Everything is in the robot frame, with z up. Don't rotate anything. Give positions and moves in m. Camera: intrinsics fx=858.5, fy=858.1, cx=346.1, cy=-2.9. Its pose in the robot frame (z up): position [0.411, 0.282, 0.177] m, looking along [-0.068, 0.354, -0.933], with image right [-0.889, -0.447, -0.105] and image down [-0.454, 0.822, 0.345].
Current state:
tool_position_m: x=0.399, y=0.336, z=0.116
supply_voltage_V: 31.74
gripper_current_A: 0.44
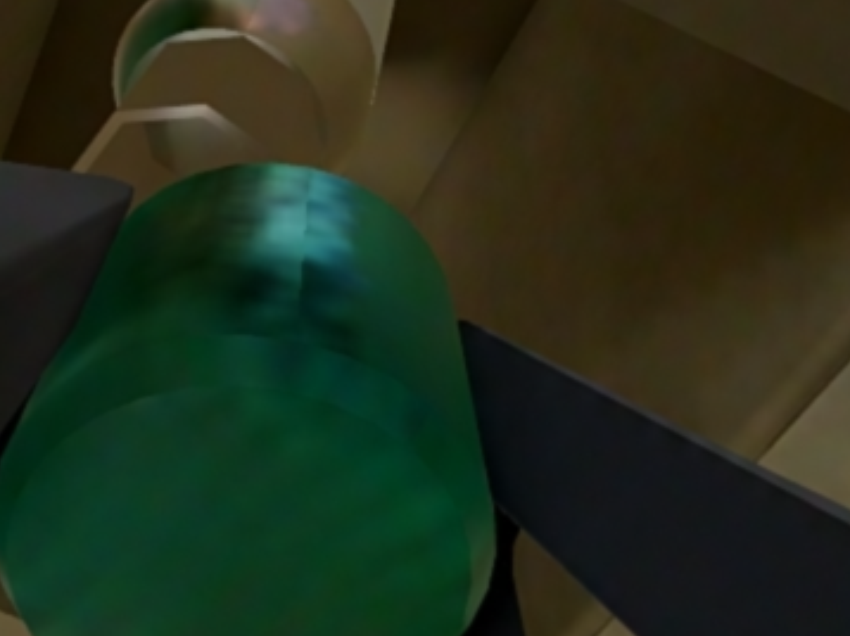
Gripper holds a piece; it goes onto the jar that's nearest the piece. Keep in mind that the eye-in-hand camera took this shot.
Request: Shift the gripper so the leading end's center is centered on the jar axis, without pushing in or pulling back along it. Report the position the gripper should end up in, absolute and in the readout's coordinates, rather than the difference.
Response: x=0.410, y=0.346, z=0.116
